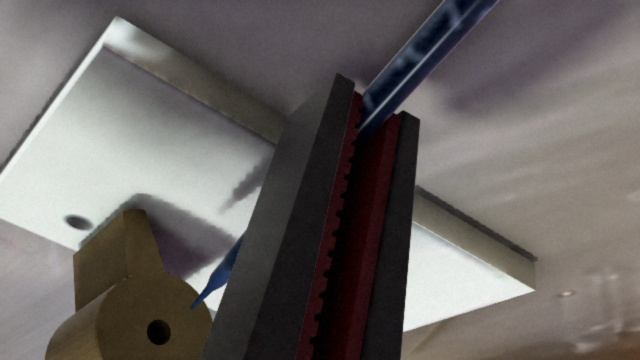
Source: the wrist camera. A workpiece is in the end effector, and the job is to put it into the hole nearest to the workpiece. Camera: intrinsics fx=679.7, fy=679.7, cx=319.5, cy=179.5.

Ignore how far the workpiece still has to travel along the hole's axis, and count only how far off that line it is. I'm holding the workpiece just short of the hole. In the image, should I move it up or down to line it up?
down
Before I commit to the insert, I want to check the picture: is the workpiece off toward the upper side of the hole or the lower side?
It's off toward the upper side in the picture.
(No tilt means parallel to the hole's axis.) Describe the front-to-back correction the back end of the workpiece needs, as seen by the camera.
Leaning toward the camera
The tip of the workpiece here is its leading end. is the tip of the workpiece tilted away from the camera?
no
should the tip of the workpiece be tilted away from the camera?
yes
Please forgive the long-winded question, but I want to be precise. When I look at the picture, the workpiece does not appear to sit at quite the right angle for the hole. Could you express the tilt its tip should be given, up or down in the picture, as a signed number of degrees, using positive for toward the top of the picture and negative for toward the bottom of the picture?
+12°
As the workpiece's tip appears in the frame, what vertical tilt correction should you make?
Tip tilted up
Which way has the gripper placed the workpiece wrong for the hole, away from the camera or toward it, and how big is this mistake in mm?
Away from the camera, 6.7 mm.
